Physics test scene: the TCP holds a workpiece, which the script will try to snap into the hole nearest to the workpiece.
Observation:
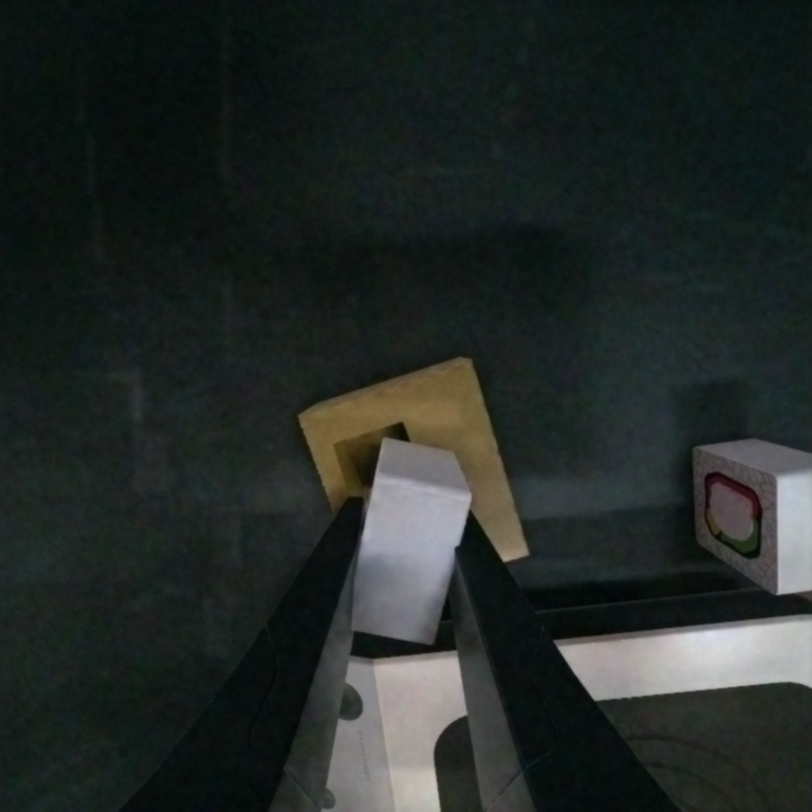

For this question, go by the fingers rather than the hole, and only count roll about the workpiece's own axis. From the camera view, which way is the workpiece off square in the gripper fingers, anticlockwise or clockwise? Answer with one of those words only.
clockwise
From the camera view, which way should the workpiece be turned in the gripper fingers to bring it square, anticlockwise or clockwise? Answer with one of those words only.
anticlockwise
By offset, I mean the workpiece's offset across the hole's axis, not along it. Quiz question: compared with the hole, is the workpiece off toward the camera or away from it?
Away from it
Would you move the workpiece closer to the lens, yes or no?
Yes
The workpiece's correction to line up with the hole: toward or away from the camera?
Toward
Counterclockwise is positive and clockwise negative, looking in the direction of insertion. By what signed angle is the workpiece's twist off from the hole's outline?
-30°
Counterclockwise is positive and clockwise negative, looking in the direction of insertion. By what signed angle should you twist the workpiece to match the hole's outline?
+30°
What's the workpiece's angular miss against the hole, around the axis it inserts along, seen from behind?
30 degrees clockwise
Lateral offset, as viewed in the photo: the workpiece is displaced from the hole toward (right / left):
Right
